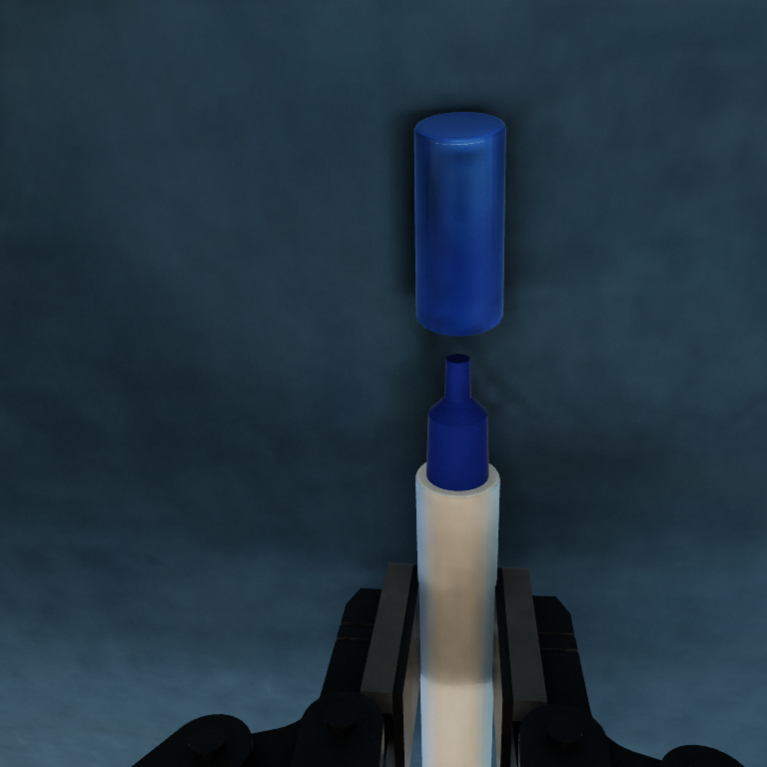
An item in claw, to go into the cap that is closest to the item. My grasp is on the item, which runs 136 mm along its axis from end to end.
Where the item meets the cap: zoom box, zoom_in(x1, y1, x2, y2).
zoom_in(390, 250, 650, 510)
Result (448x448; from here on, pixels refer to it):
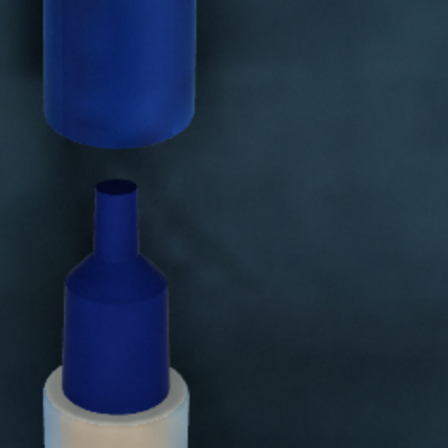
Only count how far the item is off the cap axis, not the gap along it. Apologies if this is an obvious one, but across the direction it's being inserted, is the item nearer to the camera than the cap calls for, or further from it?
nearer
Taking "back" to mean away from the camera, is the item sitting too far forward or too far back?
too far forward
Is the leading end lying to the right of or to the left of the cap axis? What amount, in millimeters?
0 mm
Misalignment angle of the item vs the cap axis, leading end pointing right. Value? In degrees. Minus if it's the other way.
0
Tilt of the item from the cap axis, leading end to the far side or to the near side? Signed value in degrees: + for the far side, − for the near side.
11
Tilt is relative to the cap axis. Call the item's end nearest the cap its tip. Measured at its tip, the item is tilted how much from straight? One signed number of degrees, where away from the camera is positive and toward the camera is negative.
+11°
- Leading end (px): (116, 187)
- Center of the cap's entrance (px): (118, 109)
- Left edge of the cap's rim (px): (48, 110)
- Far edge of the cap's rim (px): (118, 75)
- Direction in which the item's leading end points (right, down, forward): [-0.04, -0.91, -0.41]
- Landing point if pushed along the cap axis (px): (116, 132)
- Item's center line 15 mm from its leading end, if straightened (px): (116, 309)
